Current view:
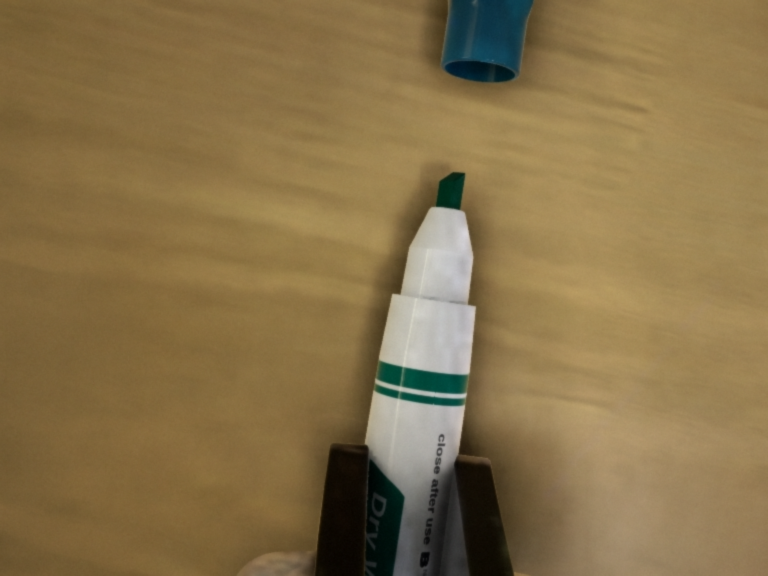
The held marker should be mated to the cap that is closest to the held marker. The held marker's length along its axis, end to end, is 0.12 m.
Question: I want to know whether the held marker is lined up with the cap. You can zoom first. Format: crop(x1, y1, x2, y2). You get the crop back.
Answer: crop(270, 40, 580, 350)
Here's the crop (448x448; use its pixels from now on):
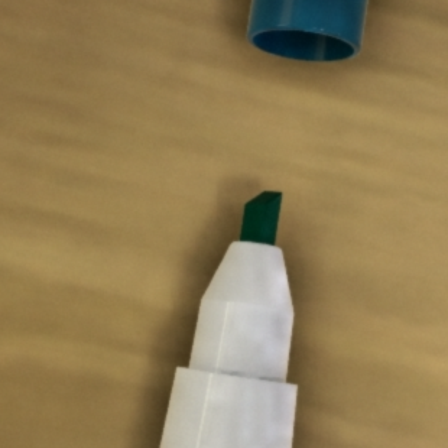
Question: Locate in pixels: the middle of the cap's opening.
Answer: (303, 45)
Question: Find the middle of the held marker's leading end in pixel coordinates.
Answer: (268, 189)
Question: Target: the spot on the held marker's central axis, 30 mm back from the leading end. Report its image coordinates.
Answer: (233, 418)
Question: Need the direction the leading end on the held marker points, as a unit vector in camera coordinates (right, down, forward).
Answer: [0.15, -0.99, 0.00]
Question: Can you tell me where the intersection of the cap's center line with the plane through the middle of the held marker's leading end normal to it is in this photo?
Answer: (282, 188)
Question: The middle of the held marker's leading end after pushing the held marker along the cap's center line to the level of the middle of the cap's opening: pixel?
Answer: (289, 48)
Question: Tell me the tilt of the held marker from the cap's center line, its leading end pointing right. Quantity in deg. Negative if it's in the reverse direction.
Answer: 0
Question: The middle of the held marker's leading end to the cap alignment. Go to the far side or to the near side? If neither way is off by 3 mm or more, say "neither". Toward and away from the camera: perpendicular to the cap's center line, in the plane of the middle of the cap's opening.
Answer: neither
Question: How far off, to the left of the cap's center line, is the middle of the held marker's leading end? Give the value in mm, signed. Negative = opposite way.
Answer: 2
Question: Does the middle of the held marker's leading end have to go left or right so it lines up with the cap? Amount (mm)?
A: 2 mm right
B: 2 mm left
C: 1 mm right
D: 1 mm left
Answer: A
